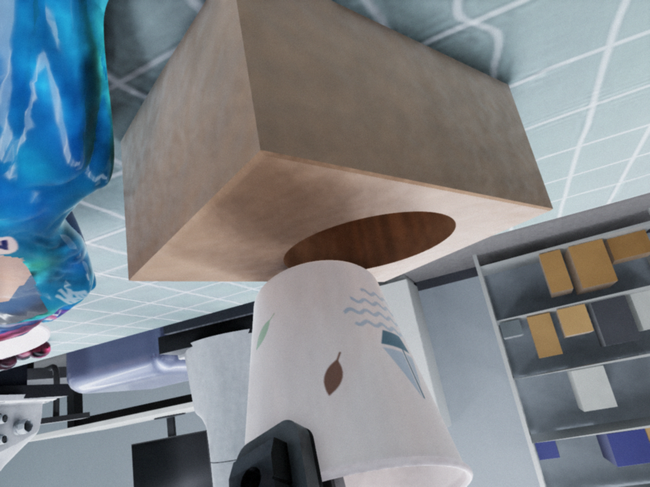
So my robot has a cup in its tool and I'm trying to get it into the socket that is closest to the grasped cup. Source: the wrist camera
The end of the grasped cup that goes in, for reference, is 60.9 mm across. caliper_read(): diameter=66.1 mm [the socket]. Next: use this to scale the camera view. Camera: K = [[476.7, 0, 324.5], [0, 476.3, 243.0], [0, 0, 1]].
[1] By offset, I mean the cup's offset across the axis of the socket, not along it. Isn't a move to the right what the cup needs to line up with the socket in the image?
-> Yes

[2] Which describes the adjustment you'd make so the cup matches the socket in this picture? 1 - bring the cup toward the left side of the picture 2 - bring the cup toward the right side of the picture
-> 2

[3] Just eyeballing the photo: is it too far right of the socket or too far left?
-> It's too far left.

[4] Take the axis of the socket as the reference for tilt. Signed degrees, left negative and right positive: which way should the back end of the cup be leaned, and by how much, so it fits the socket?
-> -1.9°

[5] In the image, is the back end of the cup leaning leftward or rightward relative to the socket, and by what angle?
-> Rightward, 1.9°

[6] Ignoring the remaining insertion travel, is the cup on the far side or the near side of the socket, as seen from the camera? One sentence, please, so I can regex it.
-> It is on the far side.

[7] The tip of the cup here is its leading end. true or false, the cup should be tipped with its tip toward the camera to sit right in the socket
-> true
